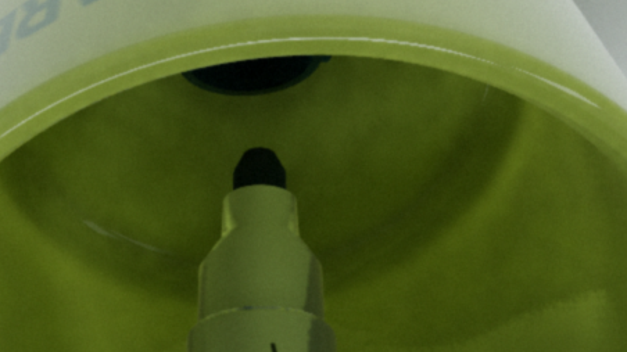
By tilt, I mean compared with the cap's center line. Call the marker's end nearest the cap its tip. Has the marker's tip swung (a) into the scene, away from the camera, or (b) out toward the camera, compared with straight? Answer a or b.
a
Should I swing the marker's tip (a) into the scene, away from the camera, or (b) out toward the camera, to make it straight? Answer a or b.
b
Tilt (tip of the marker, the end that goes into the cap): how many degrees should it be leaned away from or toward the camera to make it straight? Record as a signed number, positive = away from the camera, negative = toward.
-4°
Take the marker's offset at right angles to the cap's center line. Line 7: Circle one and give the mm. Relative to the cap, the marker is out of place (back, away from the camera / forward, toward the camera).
Back, away from the camera, 3 mm
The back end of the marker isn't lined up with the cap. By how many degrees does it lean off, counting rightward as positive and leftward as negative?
-3°
